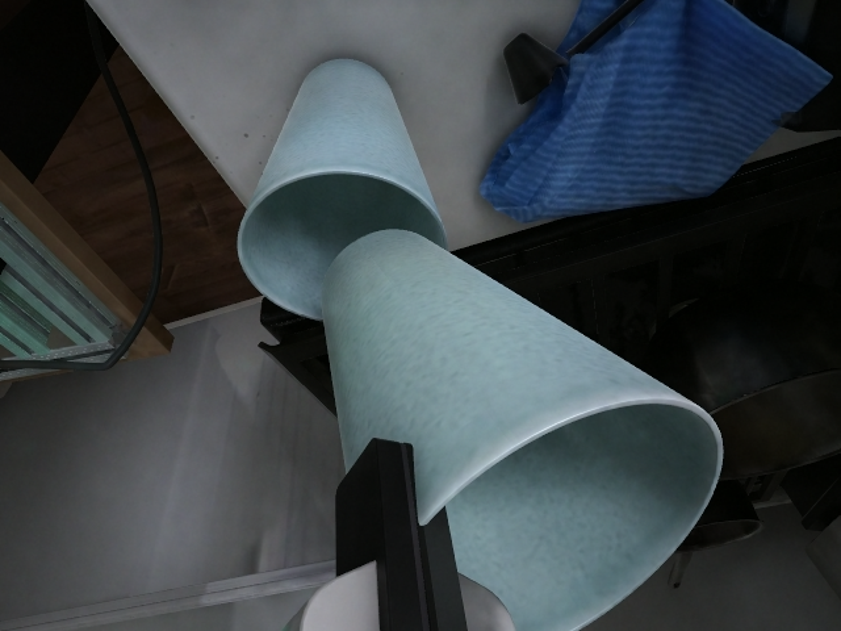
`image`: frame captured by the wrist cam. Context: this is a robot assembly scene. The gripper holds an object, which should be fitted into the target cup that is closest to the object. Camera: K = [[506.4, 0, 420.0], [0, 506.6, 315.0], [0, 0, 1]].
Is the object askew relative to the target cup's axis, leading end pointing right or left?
Left
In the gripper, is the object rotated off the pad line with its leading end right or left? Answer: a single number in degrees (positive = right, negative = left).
-8
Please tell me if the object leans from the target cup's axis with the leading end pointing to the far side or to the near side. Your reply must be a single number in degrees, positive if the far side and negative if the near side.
19
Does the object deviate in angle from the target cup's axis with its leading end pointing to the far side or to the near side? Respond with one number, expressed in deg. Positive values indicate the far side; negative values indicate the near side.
19
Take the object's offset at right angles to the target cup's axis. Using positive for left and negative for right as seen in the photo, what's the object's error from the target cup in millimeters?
-16.5 mm
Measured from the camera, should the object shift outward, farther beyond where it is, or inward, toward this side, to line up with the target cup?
Inward
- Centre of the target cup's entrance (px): [345, 258]
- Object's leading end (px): [385, 289]
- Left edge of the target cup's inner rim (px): [243, 260]
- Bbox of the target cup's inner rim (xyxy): [241, 174, 443, 320]
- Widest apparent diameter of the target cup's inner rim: 202 px
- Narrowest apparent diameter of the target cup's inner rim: 146 px
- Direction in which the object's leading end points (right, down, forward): [-0.36, -0.50, 0.79]
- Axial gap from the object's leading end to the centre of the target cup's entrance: 13.4 mm
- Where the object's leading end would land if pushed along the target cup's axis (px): [383, 267]
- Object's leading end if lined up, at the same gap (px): [345, 281]
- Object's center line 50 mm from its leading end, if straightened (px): [391, 391]
